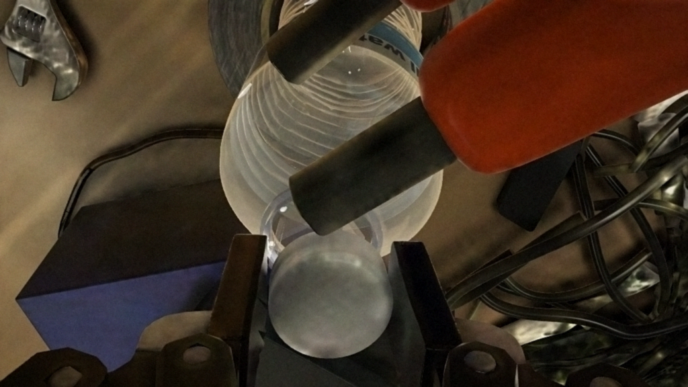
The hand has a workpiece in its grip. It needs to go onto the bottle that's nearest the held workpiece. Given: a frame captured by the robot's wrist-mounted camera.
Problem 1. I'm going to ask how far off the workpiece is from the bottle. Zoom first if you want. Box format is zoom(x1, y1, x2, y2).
zoom(220, 187, 420, 387)
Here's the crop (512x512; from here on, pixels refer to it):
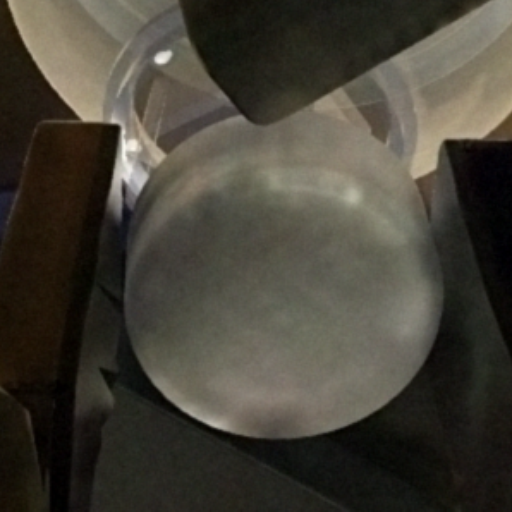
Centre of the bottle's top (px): x=243, y=190
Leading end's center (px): x=278, y=244
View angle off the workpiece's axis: 34 degrees
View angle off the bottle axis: 39 degrees
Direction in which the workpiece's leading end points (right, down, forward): [-0.05, -0.44, 0.90]
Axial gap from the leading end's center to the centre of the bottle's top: 0.005 m
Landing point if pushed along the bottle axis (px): x=283, y=210
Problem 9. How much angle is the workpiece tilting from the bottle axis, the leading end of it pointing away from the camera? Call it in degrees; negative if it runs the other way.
7
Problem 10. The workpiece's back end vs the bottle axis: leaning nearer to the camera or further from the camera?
Nearer
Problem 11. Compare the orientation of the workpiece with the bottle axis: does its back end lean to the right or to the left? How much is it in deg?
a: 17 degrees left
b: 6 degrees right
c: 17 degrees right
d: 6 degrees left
b
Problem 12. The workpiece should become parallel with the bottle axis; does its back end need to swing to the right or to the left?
Left
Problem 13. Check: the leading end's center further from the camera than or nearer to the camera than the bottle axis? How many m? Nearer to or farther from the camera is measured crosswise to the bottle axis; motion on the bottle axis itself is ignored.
0.001 m further
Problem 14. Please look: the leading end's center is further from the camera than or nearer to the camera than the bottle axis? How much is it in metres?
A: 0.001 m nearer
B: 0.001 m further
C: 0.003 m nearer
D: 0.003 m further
B
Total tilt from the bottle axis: 10 degrees
